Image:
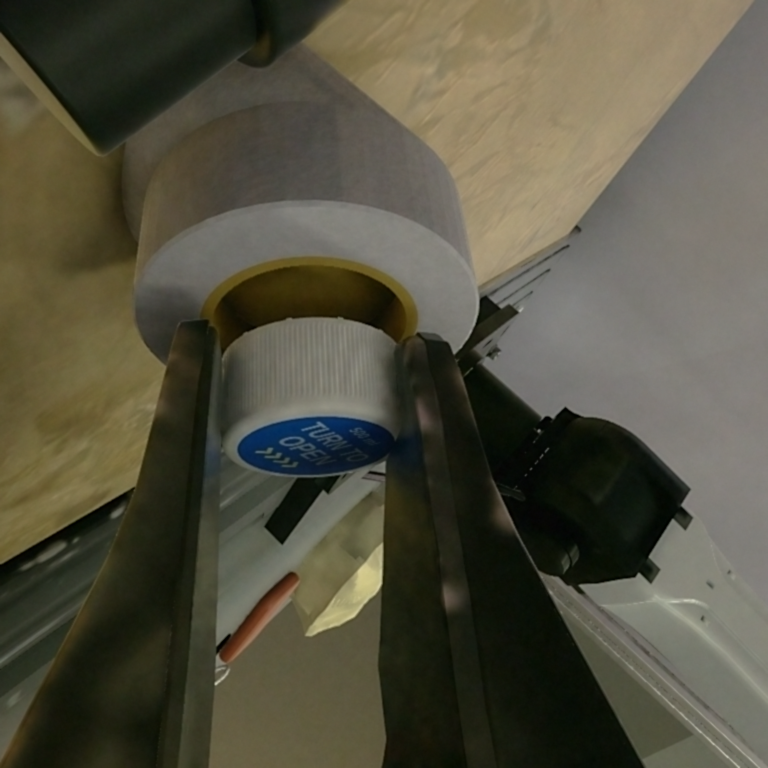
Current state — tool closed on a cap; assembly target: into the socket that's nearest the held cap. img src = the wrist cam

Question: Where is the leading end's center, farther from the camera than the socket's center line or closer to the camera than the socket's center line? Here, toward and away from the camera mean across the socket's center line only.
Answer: Farther
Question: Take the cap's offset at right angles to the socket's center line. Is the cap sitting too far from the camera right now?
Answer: Yes
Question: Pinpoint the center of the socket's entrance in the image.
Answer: [311, 328]
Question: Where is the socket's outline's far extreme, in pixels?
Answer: [313, 377]
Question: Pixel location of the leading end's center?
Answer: [313, 364]
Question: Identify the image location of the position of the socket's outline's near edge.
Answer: [308, 265]
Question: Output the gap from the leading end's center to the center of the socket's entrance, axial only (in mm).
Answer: 3.0
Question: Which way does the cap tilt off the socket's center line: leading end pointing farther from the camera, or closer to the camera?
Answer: Closer
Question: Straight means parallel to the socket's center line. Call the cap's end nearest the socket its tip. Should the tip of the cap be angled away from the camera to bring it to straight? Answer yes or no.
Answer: yes
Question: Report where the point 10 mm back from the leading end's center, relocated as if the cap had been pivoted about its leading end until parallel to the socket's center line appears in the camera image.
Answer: [315, 416]
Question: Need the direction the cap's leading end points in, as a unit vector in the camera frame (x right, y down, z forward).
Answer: [-0.09, -0.89, 0.45]
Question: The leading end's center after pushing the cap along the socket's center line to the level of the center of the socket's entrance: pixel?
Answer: [312, 349]
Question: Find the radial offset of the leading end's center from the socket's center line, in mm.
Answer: 6.3
